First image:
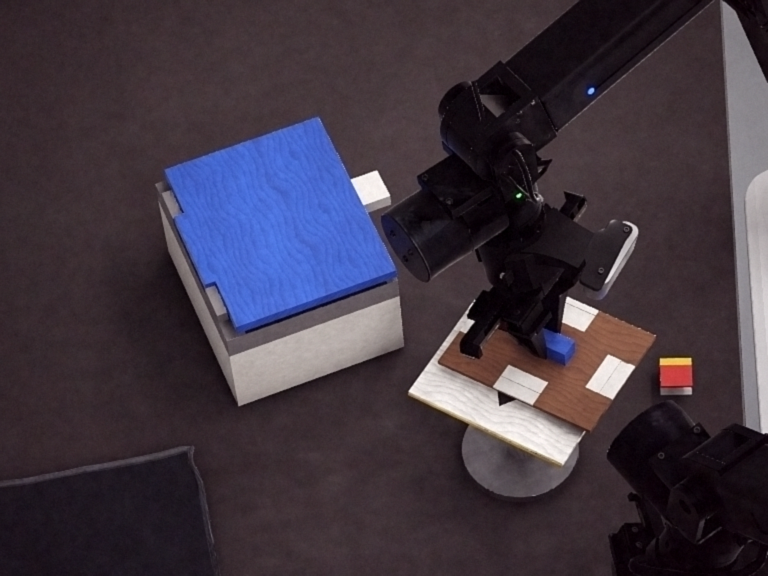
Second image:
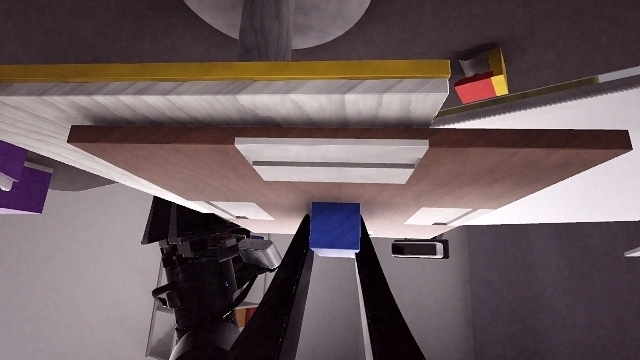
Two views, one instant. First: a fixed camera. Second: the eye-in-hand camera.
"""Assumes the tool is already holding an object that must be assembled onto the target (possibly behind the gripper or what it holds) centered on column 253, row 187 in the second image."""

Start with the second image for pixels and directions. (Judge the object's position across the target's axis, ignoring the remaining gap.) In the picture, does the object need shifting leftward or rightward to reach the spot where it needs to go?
It needs shifting leftward.
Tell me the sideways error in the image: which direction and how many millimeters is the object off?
Right, 33 mm
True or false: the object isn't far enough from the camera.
False
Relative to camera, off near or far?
Far
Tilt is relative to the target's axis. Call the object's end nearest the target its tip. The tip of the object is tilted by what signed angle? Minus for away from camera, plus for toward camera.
-2°
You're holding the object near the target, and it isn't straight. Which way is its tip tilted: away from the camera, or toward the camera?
away
